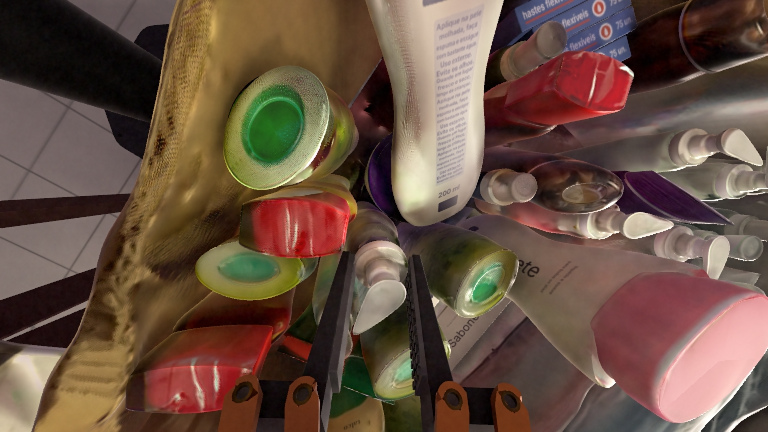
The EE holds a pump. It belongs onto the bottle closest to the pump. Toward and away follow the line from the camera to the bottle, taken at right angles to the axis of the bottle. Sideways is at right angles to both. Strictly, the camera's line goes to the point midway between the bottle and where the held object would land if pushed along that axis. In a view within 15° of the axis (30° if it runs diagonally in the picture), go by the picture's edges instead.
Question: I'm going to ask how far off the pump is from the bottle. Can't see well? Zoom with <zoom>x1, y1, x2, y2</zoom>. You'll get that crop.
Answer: <zoom>340, 210, 440, 310</zoom>
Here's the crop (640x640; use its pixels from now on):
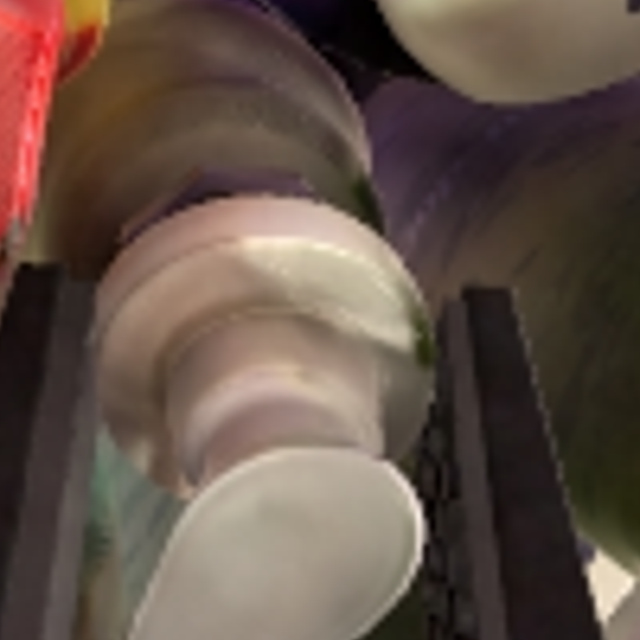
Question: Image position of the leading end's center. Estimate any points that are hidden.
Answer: (255, 332)
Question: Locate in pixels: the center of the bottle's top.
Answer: (241, 297)
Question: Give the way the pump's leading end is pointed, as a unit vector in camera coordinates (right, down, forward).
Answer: [-0.07, -0.45, 0.89]
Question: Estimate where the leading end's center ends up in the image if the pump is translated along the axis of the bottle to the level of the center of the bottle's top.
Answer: (239, 291)
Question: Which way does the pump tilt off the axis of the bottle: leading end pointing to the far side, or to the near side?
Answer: near side
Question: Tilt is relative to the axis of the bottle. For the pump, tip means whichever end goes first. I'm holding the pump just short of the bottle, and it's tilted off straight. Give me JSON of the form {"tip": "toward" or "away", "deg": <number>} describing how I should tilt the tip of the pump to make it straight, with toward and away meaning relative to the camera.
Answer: {"tip": "away", "deg": 16}
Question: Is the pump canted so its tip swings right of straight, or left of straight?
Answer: Right
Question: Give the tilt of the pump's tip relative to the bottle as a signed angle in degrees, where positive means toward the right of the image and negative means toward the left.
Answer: +10°
